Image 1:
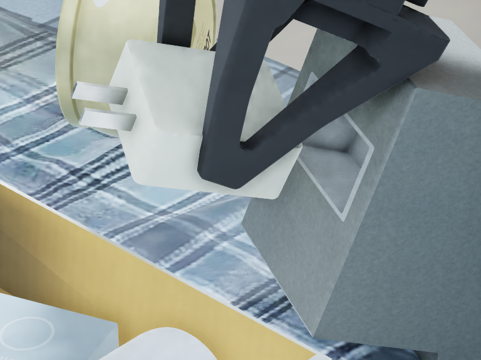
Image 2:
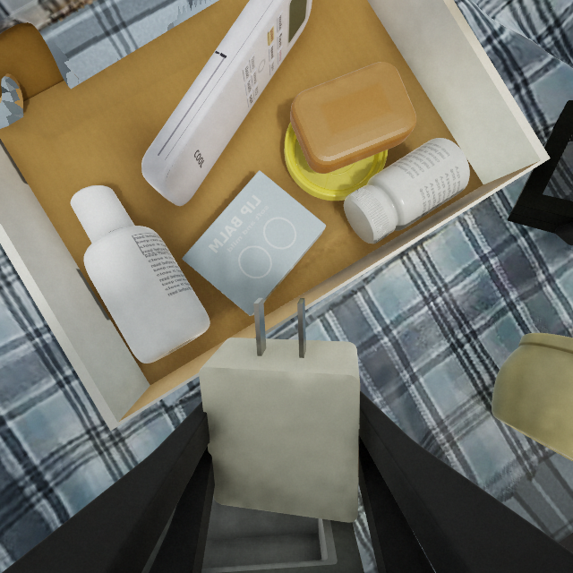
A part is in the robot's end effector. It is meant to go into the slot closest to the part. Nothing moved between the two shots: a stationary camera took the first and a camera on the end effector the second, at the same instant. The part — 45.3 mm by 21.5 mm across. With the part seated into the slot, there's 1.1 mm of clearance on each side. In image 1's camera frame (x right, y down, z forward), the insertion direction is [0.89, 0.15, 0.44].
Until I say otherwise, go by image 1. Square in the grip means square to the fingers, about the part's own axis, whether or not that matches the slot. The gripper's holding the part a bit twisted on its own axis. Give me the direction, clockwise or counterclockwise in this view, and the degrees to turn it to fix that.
Counterclockwise, 11°
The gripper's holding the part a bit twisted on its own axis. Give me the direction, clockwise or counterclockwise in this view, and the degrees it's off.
Clockwise, 11°
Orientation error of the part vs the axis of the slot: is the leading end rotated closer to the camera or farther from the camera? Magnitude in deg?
1° closer
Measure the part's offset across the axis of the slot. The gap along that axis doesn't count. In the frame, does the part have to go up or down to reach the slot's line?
It has to go down in the frame.
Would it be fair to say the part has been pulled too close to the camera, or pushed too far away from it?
pushed
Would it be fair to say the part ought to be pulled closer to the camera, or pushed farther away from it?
pulled
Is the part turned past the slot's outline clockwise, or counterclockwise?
clockwise
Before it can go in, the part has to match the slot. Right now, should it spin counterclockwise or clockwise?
counterclockwise
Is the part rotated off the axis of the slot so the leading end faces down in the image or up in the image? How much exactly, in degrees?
3° up
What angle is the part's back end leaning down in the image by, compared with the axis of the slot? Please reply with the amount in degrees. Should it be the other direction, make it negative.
3
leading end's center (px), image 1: [273, 128]
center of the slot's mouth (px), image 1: [327, 144]
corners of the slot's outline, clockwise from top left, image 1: [313, 78], [369, 147], [341, 214], [288, 141]
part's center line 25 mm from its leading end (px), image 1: [201, 119]
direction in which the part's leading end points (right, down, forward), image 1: [0.90, 0.10, 0.42]
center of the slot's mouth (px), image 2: [253, 525]
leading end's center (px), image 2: [288, 485]
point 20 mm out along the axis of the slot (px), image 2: [249, 479]
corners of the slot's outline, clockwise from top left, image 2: [192, 497], [317, 489], [328, 559], [172, 570]
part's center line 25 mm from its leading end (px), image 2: [285, 421]
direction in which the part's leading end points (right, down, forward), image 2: [0.04, 0.97, 0.23]
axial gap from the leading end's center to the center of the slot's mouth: 13 mm
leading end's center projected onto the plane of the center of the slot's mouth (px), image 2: [289, 513]
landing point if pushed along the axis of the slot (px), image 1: [309, 134]
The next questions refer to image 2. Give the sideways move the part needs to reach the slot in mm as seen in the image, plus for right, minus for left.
-13 mm
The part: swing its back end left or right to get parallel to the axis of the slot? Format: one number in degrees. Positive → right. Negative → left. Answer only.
0
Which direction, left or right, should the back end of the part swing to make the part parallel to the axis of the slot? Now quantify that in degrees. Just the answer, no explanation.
0°
